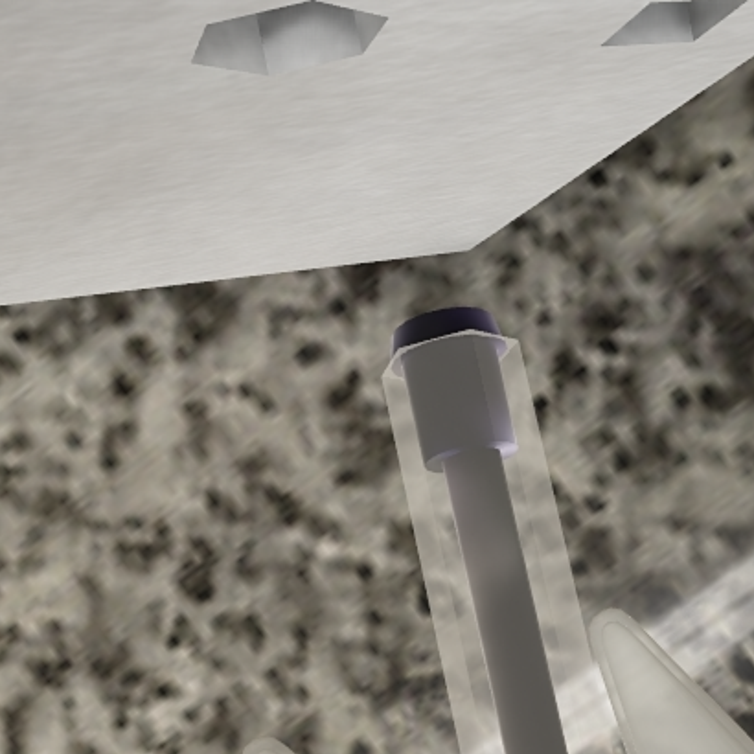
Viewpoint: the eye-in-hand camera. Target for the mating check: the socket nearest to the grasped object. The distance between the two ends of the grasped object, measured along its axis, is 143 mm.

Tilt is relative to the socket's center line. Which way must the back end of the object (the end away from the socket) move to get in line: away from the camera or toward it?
Away from the camera
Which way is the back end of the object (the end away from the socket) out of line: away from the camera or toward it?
Toward it
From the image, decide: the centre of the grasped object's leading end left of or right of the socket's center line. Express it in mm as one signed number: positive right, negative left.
5.2
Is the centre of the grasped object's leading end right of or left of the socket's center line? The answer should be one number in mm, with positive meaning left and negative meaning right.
-5.2
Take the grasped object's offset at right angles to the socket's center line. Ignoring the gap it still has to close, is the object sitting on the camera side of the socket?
Yes
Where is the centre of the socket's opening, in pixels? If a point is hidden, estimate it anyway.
(289, 40)
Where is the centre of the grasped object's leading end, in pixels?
(442, 325)
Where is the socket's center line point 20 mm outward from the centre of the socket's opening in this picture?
(362, 392)
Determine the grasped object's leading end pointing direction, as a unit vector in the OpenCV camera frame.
[-0.22, -0.96, 0.16]
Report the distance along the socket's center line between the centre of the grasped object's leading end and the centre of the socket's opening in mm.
17.2 mm
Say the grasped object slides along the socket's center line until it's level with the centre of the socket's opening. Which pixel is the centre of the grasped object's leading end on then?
(380, 21)
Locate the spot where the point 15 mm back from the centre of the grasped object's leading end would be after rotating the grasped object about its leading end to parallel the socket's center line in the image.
(494, 581)
